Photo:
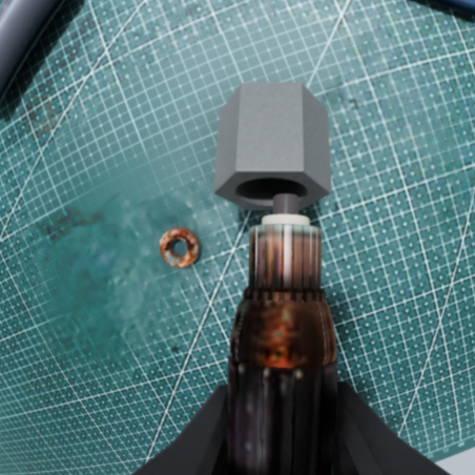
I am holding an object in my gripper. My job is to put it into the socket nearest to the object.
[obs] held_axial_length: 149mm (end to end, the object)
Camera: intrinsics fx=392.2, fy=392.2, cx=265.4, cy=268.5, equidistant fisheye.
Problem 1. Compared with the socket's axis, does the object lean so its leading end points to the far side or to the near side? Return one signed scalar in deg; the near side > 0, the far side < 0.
9
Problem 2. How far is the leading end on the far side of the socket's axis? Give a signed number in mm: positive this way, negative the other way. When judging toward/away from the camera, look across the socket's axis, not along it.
-4.4
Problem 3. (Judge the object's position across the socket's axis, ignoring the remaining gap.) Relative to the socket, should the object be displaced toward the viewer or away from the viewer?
Away from the viewer
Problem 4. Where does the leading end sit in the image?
(285, 195)
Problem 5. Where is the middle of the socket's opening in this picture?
(271, 193)
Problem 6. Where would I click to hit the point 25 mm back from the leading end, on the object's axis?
(284, 288)
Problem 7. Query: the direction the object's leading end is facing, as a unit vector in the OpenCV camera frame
[0.02, -1.00, 0.03]
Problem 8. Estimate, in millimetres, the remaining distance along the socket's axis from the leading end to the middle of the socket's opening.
2.5 mm
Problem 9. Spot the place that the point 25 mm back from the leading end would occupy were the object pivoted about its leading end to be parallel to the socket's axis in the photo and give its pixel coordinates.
(284, 287)
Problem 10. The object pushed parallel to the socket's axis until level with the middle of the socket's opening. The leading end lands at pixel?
(286, 187)
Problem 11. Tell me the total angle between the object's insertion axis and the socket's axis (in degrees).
9
